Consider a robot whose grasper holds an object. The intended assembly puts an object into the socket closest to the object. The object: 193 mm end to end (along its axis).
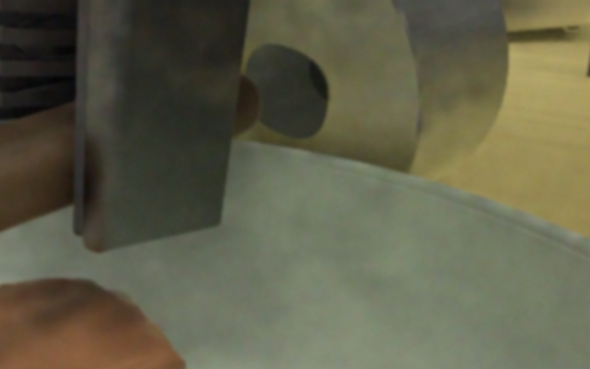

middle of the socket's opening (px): (284, 91)
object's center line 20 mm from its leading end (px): (151, 124)
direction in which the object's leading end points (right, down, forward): [0.62, -0.38, 0.69]
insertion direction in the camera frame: [0.62, -0.37, 0.70]
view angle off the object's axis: 43 degrees
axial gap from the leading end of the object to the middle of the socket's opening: 11 mm
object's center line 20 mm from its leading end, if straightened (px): (151, 123)

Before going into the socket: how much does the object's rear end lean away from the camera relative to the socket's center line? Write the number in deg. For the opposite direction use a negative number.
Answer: 0

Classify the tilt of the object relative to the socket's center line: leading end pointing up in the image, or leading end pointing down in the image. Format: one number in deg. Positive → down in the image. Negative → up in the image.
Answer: 0

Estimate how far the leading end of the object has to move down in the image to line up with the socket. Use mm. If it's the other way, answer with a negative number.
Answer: 2

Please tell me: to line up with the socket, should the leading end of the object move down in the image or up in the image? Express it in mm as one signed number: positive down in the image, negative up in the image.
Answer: 2

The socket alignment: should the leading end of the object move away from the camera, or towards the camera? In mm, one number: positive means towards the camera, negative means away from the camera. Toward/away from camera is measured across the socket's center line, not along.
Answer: 0
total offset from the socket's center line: 2 mm
